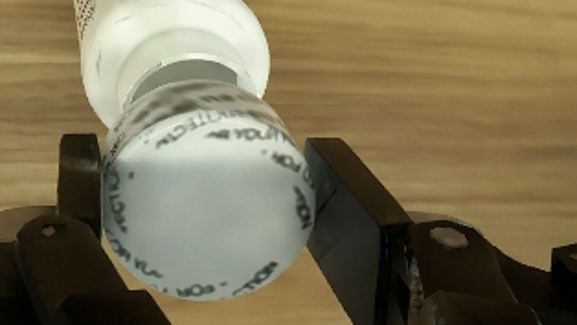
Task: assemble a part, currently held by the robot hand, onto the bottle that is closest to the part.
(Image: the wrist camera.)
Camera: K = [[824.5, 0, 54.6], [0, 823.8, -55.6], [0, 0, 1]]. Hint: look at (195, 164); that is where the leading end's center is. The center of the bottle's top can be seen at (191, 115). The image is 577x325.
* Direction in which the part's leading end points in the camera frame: [0.01, -0.25, 0.97]
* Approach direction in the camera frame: [-0.02, -0.34, 0.94]
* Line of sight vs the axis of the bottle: 33°

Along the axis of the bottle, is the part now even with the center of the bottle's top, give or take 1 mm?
No
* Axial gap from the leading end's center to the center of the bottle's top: 17 mm
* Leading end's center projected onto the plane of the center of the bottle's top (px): (181, 119)

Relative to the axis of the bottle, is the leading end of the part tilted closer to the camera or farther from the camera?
Farther

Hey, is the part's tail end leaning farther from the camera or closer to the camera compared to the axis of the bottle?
Closer
